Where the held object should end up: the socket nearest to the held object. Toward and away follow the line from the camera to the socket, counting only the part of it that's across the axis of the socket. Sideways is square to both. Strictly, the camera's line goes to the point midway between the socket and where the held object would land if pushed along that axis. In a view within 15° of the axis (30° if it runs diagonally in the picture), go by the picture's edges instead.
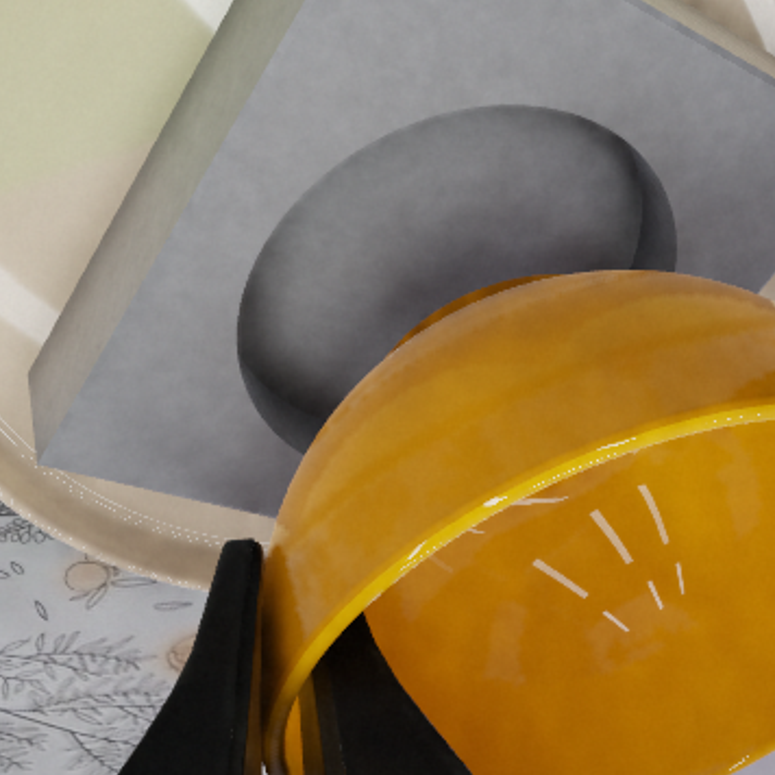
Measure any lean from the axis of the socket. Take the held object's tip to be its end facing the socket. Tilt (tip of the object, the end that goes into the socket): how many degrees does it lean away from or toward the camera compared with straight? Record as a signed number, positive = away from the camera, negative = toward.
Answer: -5°
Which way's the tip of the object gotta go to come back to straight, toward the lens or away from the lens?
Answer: Away
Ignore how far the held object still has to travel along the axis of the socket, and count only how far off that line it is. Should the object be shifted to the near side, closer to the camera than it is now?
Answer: Yes
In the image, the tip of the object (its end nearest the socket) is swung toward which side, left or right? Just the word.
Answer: right
